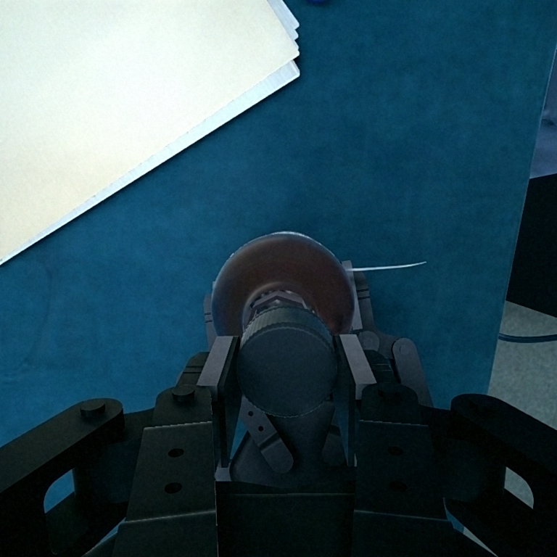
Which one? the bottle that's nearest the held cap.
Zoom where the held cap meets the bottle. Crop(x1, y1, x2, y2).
crop(200, 240, 380, 420)
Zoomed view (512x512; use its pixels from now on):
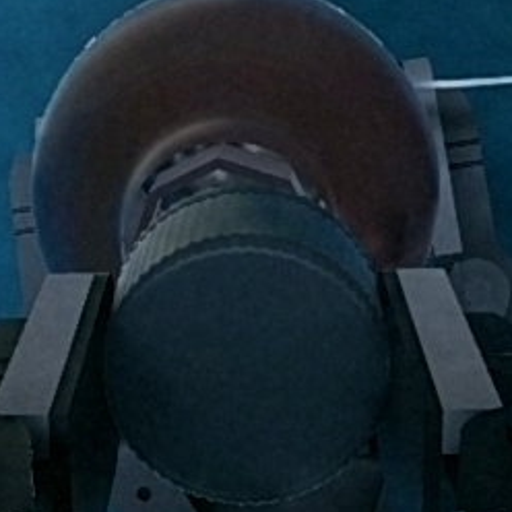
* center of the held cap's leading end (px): [247, 309]
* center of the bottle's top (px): [227, 255]
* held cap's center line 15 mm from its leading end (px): [246, 361]
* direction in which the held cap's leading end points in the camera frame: [0.02, -0.22, 0.97]

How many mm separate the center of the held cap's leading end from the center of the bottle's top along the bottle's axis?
Hard to tell when looking along the axis: about 9 to 27 mm. A side view would help.
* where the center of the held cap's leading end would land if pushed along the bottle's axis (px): [248, 280]

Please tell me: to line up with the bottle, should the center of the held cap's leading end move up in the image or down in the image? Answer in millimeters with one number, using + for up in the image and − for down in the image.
+3.1

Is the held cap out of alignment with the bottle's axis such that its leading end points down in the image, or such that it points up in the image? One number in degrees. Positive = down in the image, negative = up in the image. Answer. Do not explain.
-7

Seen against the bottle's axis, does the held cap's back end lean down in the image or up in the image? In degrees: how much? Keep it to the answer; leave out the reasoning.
down, 7°
